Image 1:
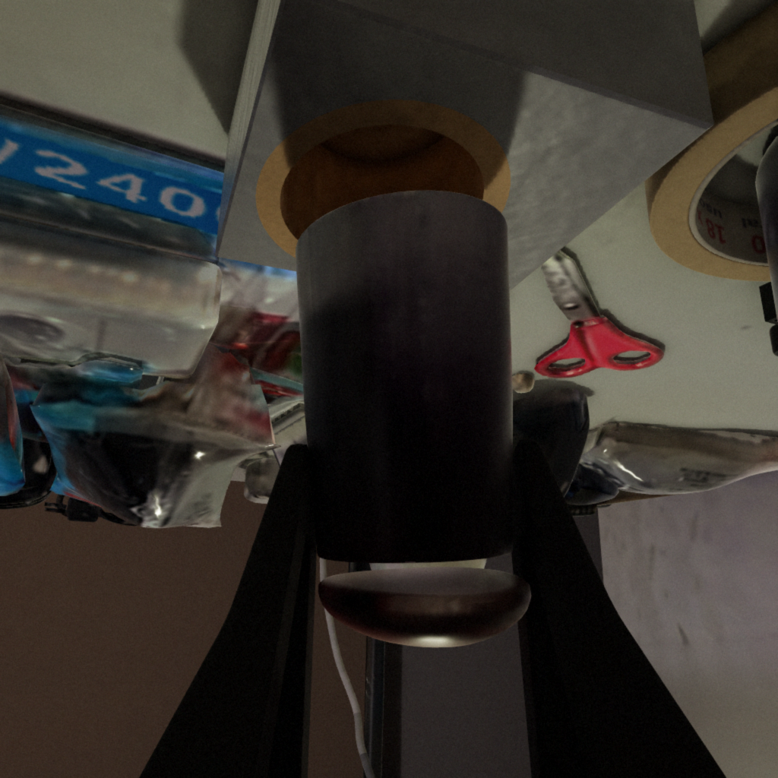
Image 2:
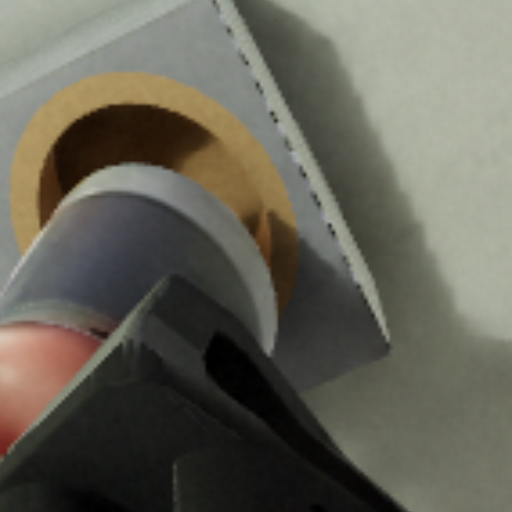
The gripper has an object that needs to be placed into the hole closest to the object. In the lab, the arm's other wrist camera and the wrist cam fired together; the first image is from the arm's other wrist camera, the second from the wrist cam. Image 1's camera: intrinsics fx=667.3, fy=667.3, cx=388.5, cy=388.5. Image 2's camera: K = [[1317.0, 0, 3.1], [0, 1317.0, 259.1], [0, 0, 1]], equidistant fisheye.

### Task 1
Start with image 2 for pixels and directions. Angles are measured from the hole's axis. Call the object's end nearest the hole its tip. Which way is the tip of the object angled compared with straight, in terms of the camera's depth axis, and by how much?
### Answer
Away from the camera, 3°

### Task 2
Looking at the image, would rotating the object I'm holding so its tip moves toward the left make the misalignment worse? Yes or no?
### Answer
No

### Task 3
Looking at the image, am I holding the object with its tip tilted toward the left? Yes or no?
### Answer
No

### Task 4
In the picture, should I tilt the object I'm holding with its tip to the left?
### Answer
Yes

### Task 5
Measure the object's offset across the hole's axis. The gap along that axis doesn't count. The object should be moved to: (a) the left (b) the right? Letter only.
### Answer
a

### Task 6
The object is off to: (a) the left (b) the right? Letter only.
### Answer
b

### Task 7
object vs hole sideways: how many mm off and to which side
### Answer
2.2 mm, right

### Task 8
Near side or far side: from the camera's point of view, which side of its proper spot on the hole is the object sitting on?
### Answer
Far side

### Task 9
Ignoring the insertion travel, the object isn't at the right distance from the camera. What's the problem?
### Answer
It's too far from the camera.
